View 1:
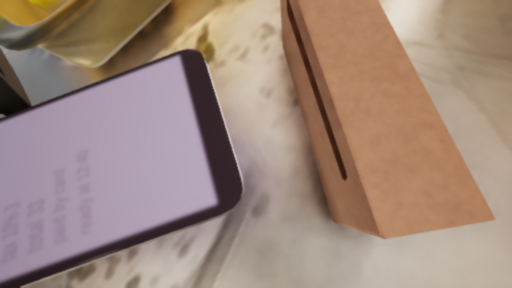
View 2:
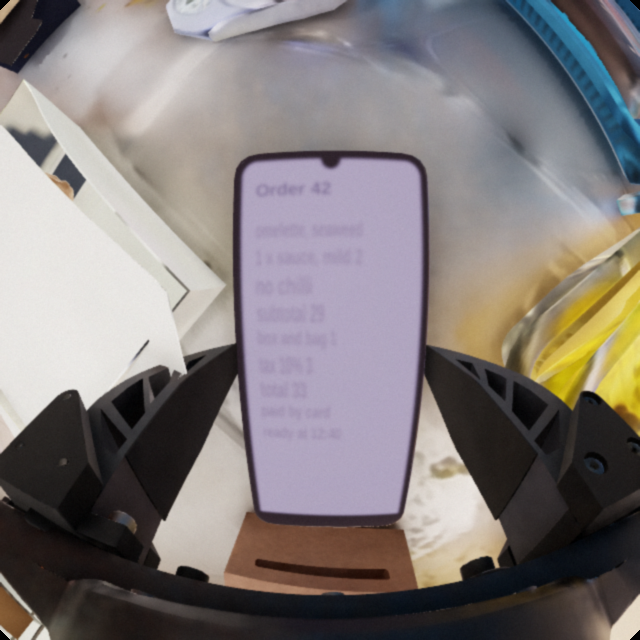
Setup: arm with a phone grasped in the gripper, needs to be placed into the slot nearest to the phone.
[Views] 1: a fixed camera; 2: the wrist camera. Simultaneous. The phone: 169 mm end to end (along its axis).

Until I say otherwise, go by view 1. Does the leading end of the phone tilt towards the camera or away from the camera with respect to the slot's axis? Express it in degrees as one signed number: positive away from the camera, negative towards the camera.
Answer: 6

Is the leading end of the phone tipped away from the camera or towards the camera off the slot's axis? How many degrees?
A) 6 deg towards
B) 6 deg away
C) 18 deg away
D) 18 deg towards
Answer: B

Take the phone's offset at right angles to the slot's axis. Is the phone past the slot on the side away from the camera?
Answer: Yes

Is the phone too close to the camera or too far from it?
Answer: Too far

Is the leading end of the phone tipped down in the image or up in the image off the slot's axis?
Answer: up

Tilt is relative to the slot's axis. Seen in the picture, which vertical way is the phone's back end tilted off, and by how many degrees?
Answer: Down, 6°
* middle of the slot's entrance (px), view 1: (310, 77)
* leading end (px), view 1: (222, 114)
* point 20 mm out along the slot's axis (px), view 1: (257, 91)
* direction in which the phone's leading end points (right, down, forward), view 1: [0.94, -0.34, -0.02]
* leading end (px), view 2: (328, 524)
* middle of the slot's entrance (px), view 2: (323, 570)
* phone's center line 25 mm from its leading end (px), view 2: (329, 489)
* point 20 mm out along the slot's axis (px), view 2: (328, 550)
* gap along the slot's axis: 35.8 mm
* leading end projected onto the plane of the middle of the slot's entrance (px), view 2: (318, 563)
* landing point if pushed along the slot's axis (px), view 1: (311, 92)

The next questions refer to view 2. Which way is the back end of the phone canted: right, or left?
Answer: It's canted left.

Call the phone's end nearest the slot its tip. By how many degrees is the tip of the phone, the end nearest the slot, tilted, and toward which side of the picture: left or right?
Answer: 8° to the right

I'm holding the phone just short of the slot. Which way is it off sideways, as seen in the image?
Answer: Left.

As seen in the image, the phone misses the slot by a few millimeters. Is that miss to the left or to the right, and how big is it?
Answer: To the left, 3.6 mm
